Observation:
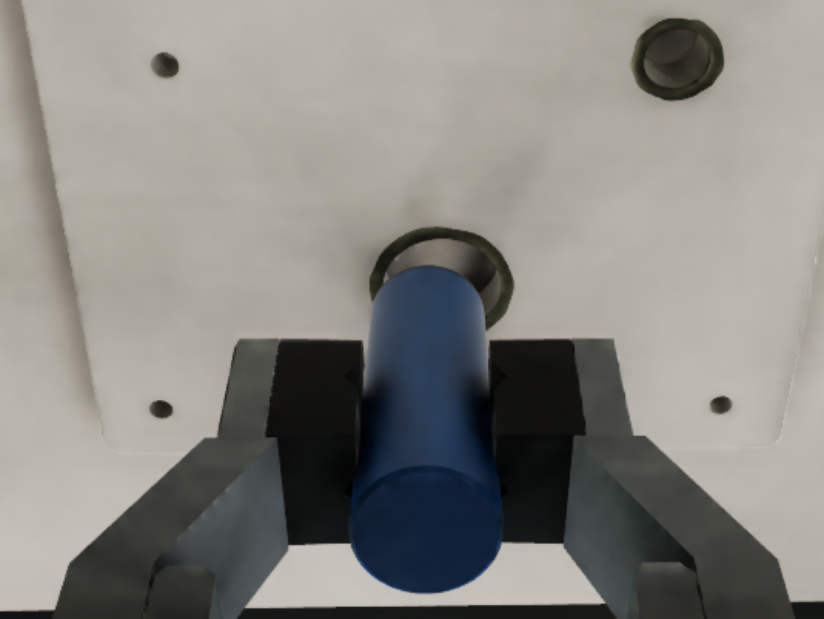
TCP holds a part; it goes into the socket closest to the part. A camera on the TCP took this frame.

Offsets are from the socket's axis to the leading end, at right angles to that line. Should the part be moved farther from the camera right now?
Yes
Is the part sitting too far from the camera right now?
No
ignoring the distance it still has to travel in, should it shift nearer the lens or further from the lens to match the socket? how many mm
further from the lens, 3 mm
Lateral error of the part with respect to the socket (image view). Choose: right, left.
Left
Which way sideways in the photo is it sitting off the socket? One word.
left
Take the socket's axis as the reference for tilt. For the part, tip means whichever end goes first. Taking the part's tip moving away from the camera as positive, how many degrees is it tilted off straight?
10°
